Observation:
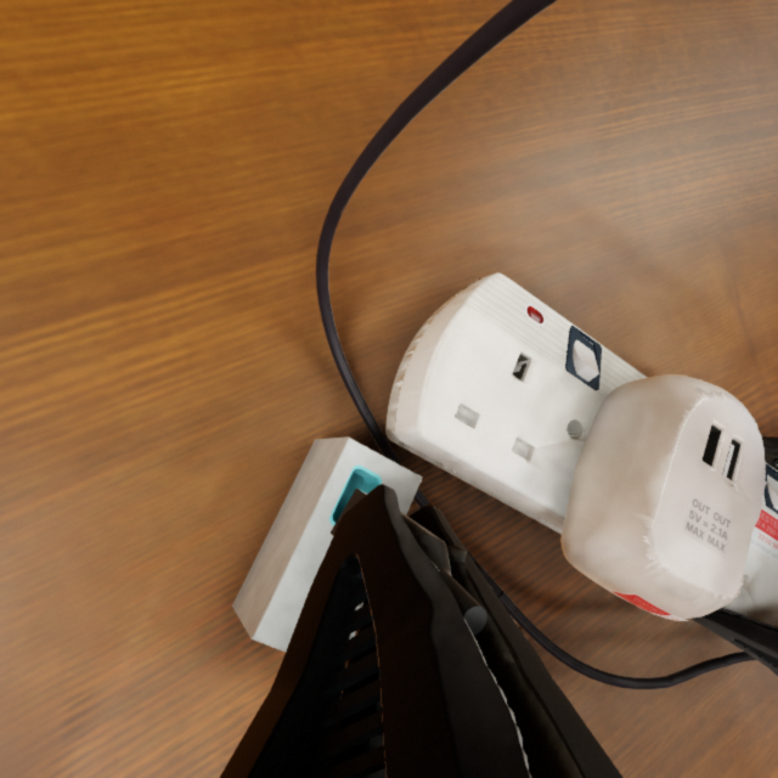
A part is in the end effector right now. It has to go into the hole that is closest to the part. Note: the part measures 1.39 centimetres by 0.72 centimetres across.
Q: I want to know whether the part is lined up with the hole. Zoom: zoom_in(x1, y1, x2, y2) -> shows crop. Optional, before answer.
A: zoom_in(240, 420, 400, 580)
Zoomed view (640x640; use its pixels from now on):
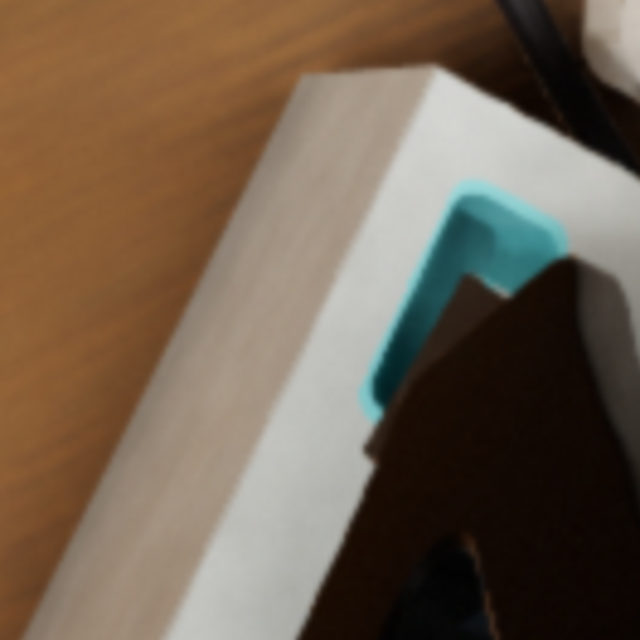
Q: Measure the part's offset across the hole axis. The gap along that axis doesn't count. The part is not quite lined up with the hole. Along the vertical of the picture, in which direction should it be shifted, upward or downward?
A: Upward
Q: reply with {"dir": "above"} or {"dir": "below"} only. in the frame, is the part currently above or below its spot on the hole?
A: {"dir": "below"}
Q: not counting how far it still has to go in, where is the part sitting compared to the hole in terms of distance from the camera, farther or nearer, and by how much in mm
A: nearer, 4.9 mm
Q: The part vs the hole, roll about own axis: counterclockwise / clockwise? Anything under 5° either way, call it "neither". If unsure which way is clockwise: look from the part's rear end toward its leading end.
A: neither
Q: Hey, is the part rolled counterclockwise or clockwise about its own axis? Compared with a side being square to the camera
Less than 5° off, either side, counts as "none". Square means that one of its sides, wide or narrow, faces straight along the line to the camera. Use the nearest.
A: counterclockwise
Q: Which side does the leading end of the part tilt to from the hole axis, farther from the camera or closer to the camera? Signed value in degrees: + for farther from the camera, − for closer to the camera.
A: -5
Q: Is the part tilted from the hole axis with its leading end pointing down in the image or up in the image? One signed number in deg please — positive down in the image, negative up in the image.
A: -11
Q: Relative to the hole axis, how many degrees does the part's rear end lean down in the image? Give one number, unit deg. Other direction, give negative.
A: 11
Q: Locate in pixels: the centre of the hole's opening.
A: (466, 317)
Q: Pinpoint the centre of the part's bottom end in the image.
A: (443, 375)
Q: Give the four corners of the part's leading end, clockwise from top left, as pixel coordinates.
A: (467, 268), (524, 301), (420, 482), (360, 451)
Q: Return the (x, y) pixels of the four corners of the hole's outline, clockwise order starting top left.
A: (462, 184), (566, 239), (469, 453), (361, 400)
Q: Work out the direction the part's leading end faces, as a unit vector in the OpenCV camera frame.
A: [-0.43, -0.11, 0.90]
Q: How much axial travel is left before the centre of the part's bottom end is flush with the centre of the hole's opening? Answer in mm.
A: 11.5 mm
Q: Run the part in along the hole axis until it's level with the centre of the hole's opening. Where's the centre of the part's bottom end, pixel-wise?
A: (381, 357)
